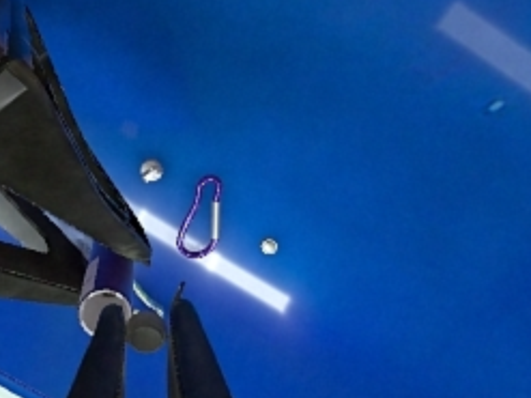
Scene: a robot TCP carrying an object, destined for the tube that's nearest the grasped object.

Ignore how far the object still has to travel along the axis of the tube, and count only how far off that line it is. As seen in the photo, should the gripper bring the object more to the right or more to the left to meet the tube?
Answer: It should bring it more to the left.

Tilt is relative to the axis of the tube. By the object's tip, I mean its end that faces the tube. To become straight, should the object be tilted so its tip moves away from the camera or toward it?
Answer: It should be tilted so its tip moves away from the camera.

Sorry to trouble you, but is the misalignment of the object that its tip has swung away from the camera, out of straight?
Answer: No

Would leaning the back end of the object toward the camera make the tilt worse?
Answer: No

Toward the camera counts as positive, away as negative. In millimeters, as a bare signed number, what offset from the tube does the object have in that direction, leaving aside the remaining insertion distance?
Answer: 3.0

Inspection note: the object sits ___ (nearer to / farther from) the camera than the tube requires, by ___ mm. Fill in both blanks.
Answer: Nearer to, 3.0 mm

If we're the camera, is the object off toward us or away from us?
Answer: toward us
